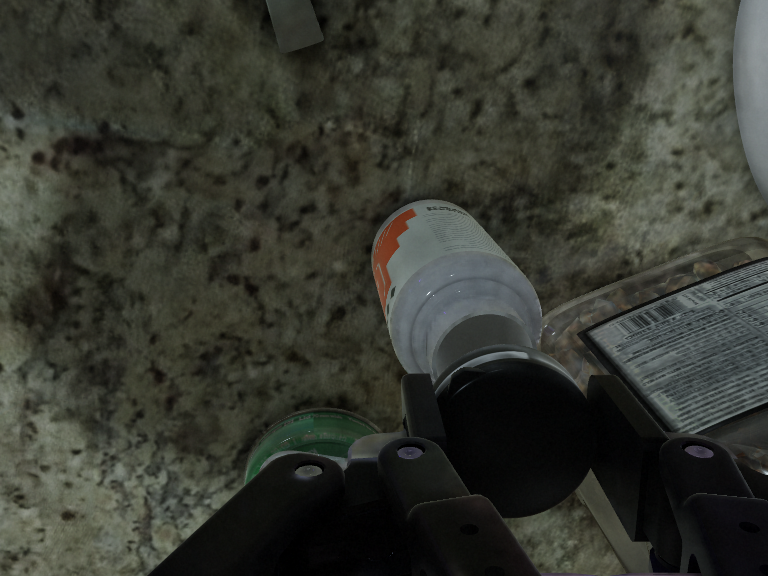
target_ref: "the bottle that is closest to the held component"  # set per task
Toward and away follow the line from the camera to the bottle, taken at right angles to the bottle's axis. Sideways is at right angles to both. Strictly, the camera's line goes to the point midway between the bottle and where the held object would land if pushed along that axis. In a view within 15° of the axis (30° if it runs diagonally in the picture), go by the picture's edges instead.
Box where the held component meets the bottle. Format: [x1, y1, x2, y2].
[340, 270, 610, 540]
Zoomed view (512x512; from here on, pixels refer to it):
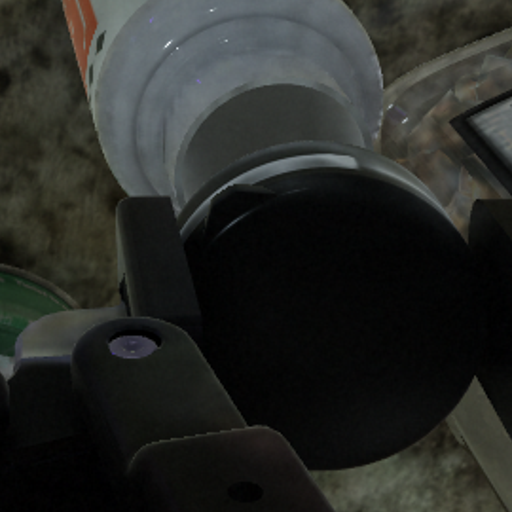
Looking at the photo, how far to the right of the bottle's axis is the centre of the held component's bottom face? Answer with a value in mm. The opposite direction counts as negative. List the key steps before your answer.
Leading end at [308, 281], bottle at [274, 170]
Gap along the axis ≈ 31.1 mm
Pushed straight on, it lands at [255, 175]
Its miss has a component of 19.4 px to the left
Scale that way ≈ 6.46 px/mm
Offset = 19.4 / 6.46 = 3.0 mm
=> -3.0
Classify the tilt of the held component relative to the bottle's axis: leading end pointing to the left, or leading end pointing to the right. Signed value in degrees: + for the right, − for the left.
3
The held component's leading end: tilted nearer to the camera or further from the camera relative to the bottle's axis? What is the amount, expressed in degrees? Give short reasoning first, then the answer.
If it were straight, the held component would be seen about 35° from end-on
It's seen about 27° from end-on
Its rear end leans 35 - 27 = 8° nearer to the camera, so its leading end points further from the camera
=> 8° further
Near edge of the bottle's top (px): [231, 88]
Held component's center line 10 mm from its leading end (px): [321, 316]
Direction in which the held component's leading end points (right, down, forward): [0.01, -0.25, 0.97]
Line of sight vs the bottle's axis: 30°
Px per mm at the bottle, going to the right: 6.5
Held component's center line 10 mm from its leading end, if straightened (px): [330, 324]
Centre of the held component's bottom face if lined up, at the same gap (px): [331, 275]
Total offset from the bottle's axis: 3.1 mm
